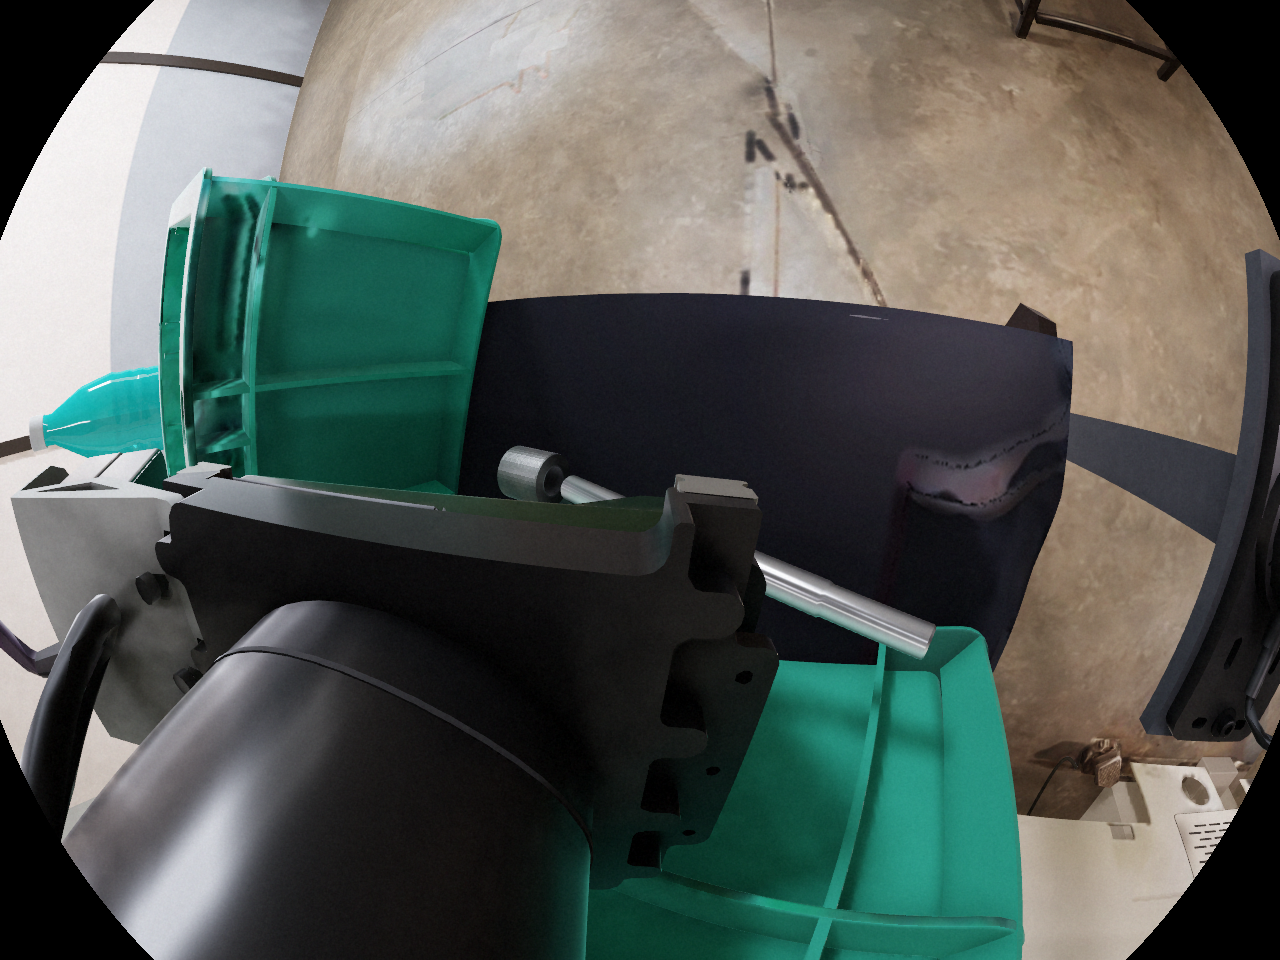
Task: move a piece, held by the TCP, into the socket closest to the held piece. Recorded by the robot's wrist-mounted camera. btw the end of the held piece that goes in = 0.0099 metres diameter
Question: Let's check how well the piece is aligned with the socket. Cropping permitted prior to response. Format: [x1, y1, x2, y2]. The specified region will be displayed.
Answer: [530, 420, 650, 540]
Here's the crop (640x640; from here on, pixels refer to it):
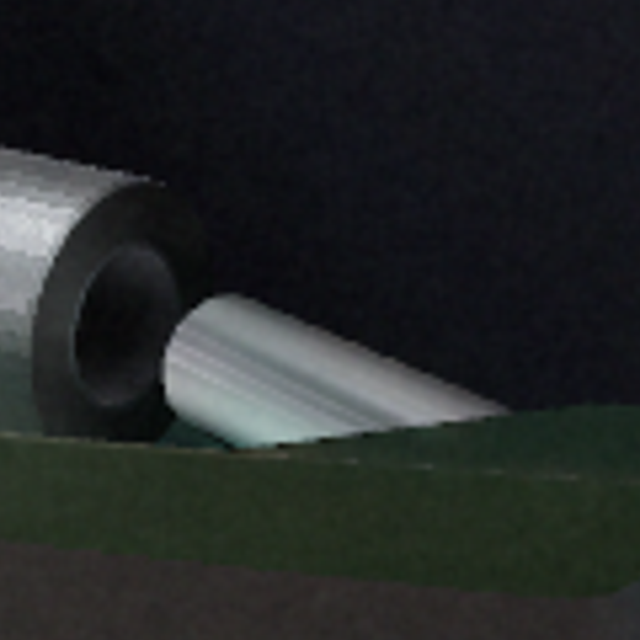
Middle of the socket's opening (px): (126,326)
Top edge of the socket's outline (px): (146,248)
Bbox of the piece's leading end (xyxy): [155, 290, 262, 423]
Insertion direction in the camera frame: [-0.87, -0.19, 0.46]
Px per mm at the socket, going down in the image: 13.6
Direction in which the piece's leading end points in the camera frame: [-0.72, -0.27, 0.63]
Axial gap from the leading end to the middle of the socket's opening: 7 mm
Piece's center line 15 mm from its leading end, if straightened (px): (381,400)
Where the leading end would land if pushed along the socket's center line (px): (137,338)

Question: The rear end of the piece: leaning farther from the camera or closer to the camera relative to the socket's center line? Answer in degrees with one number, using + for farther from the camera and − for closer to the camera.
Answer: -12

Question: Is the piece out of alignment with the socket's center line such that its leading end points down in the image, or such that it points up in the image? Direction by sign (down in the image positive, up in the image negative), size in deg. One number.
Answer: -7

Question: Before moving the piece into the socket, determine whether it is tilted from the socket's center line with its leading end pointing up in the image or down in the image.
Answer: Up

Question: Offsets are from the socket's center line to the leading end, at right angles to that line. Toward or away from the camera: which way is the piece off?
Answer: Away from the camera

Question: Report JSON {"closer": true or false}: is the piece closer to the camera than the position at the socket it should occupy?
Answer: {"closer": false}
